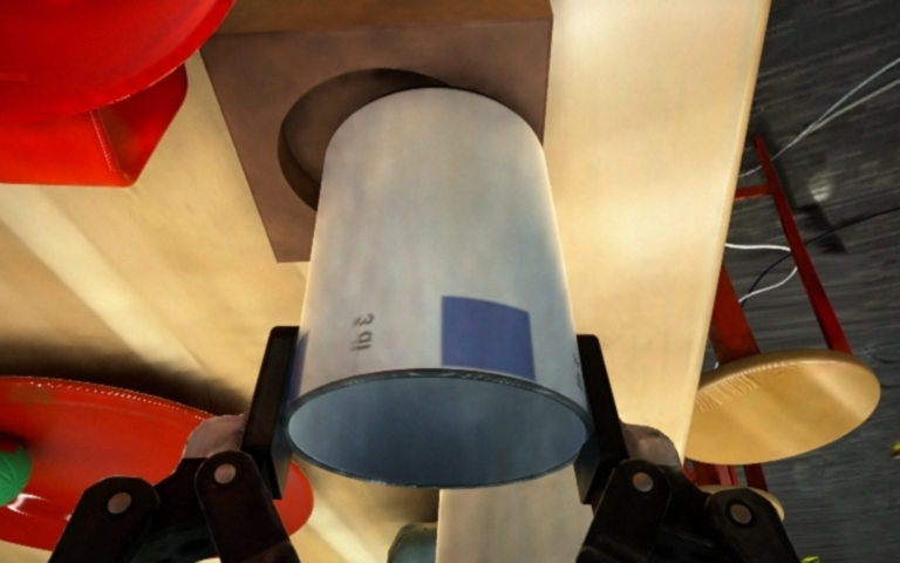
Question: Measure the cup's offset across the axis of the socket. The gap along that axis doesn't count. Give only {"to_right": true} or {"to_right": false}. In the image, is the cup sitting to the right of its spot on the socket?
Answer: {"to_right": true}

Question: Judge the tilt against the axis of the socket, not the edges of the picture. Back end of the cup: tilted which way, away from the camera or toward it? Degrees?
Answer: Away from the camera, 4°
